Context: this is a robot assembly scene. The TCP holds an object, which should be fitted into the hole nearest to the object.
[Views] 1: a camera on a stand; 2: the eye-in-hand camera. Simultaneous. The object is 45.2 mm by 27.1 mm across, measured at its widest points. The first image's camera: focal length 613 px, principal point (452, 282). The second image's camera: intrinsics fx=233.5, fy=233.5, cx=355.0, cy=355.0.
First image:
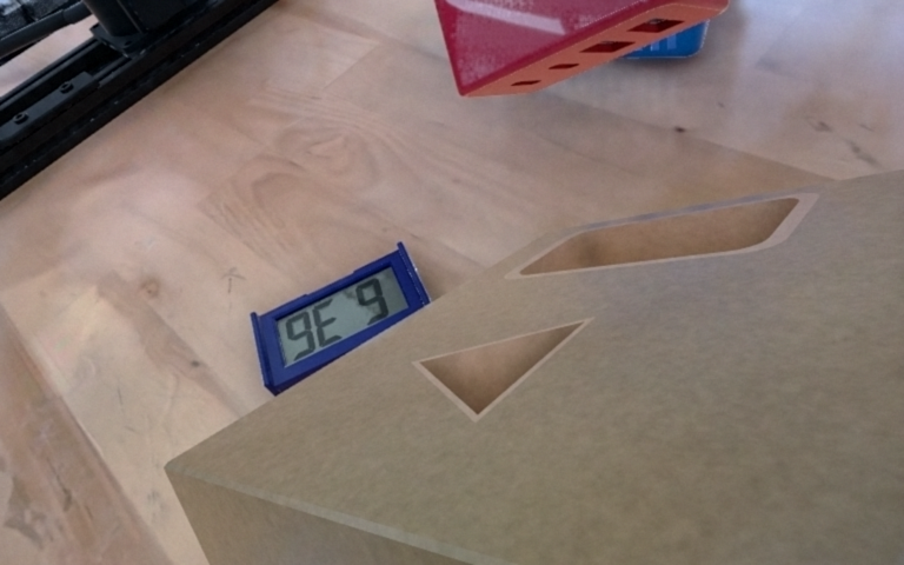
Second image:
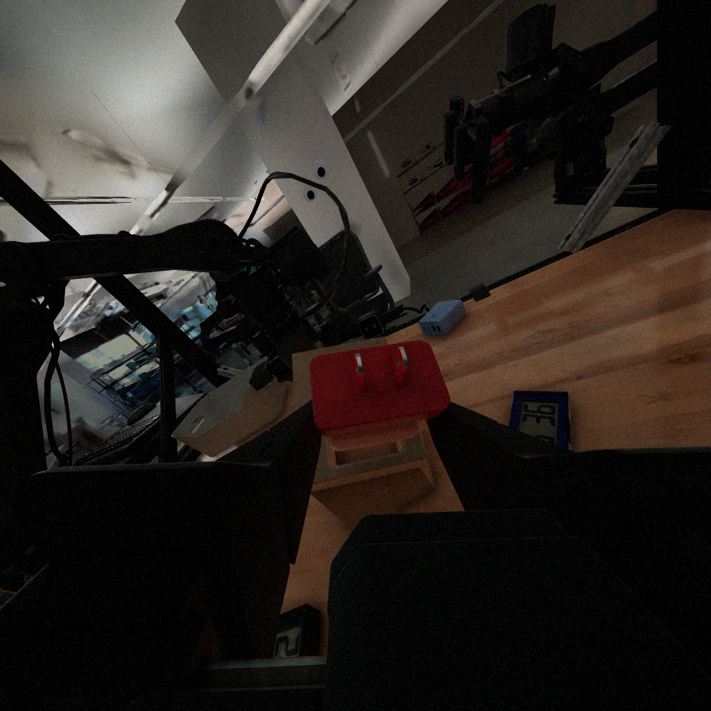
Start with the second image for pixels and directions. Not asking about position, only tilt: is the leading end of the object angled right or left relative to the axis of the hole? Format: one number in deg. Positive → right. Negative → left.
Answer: -2.7
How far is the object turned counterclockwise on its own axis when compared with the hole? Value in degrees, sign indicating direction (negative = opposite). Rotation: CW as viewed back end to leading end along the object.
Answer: -1.5
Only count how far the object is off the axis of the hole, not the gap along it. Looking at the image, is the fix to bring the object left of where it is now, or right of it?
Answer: The fix is to bring it left.
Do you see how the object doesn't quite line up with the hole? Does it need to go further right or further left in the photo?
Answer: It needs to go further left.
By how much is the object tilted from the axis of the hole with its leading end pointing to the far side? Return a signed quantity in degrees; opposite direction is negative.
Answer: +6.6
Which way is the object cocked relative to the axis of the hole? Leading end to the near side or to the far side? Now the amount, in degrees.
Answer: 6.6° to the far side
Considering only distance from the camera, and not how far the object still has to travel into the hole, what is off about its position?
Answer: It is too close to the camera
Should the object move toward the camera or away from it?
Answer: away
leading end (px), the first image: (585, 57)
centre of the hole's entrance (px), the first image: (649, 238)
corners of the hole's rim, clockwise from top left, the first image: (510, 277), (579, 232), (805, 194), (761, 247)
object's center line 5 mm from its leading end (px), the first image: (579, 29)
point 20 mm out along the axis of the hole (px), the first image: (622, 134)
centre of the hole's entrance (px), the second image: (364, 436)
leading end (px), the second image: (369, 419)
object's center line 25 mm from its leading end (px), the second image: (372, 406)
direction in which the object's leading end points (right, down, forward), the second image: [0.01, 0.48, 0.88]
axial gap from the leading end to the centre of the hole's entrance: 35 mm
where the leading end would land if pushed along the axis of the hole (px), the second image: (370, 437)
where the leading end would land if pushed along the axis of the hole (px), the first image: (633, 238)
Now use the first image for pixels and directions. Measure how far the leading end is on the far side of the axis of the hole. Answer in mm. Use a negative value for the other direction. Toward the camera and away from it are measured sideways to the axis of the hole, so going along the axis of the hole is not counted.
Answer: +3
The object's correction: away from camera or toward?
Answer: Toward the camera.
